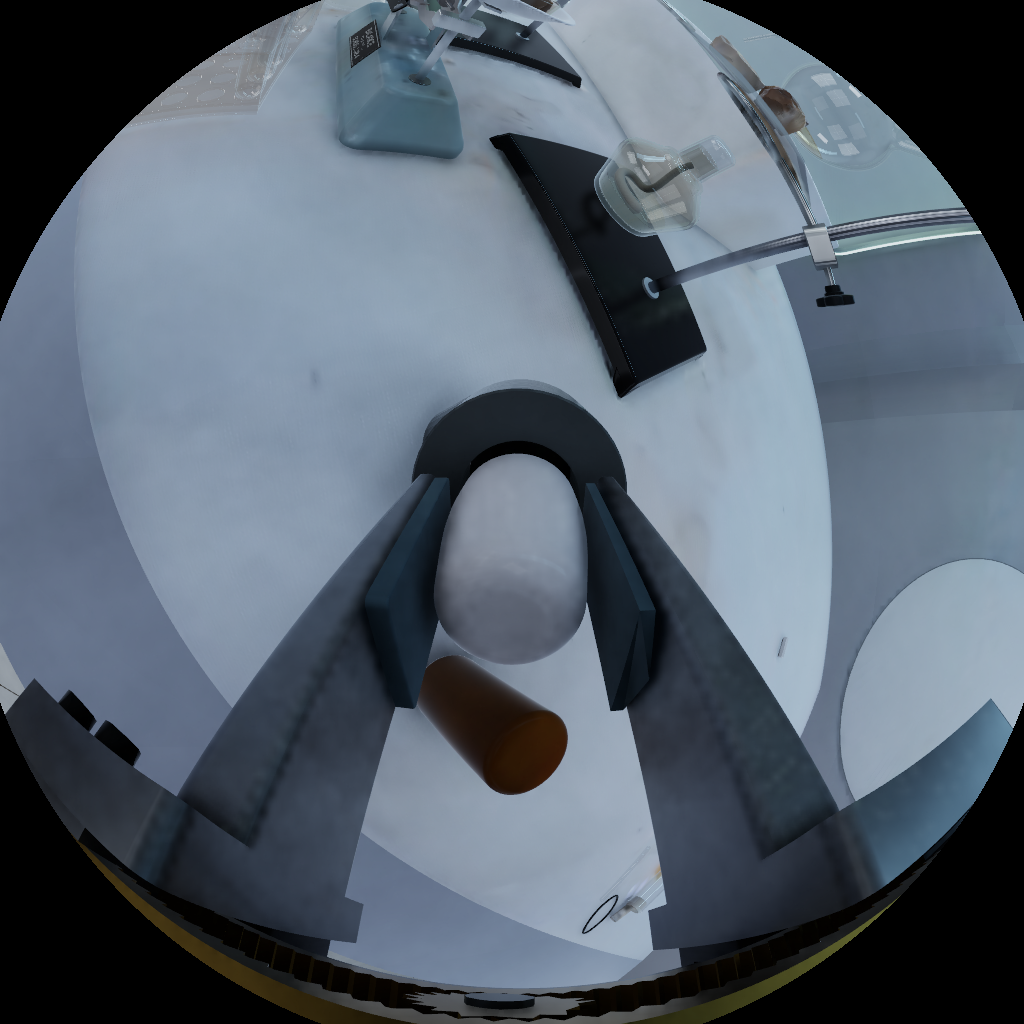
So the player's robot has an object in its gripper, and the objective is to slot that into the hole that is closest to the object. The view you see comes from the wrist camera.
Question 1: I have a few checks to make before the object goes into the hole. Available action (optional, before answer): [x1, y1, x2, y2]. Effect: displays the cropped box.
[280, 370, 580, 670]
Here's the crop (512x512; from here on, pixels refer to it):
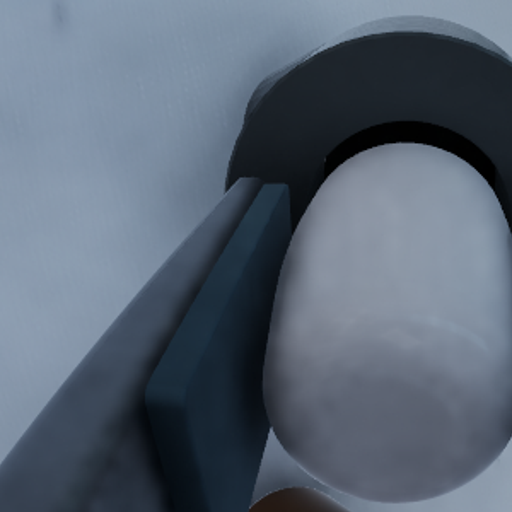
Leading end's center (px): (405, 240)
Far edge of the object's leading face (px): (401, 327)
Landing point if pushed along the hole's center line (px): (406, 236)
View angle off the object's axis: 21.9°
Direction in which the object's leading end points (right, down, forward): [0.05, -0.37, 0.93]

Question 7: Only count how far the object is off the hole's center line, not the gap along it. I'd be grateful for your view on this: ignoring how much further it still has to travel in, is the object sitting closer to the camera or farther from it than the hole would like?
farther

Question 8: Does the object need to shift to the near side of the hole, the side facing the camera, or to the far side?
near

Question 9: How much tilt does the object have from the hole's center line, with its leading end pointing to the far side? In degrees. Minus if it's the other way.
1.6
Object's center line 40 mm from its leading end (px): (391, 403)
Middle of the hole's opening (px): (407, 223)
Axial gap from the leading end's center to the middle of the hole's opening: 1.2 mm
